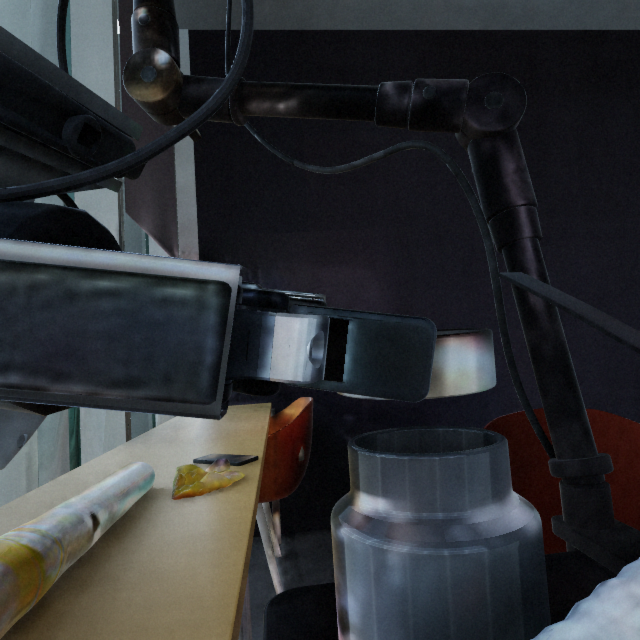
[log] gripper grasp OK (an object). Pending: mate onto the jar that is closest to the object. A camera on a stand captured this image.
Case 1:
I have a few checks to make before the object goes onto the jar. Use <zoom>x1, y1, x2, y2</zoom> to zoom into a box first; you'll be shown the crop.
<zoom>280, 280, 600, 600</zoom>
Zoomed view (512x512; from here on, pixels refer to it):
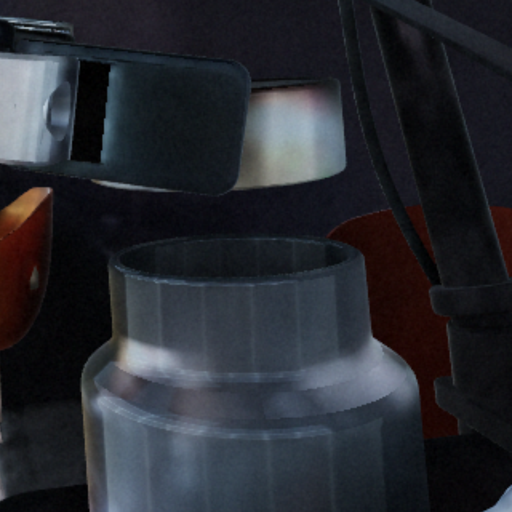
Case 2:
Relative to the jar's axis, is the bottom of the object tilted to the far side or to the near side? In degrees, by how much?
Far side, 5°
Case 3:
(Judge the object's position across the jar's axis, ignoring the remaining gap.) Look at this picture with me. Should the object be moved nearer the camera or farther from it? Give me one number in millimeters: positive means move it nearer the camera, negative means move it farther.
+4.3 mm
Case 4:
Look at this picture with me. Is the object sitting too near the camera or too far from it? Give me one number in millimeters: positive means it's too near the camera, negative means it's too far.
-4.3 mm
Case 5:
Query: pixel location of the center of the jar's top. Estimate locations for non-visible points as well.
[229, 251]
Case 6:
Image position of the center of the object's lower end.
[212, 170]
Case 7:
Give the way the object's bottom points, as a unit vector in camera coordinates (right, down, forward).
[0.08, 1.00, -0.01]
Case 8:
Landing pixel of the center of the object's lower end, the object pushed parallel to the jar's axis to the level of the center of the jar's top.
[218, 247]
